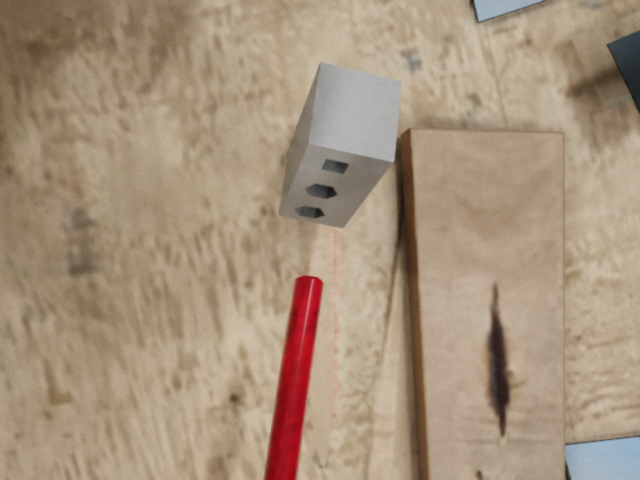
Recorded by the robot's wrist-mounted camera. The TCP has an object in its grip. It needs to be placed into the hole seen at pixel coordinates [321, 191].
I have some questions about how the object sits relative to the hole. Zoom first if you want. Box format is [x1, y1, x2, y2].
[120, 100, 440, 420]
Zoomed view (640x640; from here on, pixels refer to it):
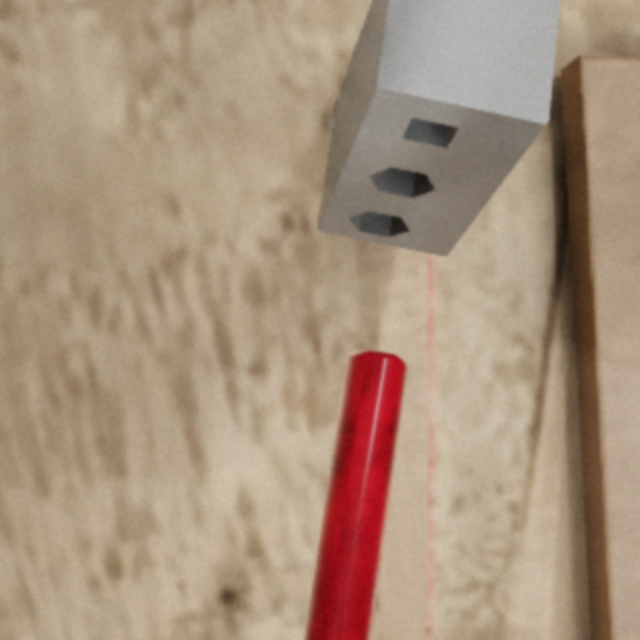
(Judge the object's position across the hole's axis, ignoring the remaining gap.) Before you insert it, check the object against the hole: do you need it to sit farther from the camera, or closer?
Farther
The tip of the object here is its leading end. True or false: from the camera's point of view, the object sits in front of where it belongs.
True
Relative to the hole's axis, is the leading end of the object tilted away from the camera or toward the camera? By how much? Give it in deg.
toward, 6°
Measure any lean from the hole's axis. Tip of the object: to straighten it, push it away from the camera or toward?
Away
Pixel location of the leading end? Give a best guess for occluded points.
(378, 355)
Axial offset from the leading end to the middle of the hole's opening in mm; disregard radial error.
34.2 mm
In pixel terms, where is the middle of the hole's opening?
(402, 183)
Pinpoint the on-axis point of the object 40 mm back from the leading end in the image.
(339, 619)
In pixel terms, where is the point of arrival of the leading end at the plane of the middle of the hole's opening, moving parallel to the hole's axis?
(405, 159)
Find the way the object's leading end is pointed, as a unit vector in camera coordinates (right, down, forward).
[0.14, -0.96, 0.24]
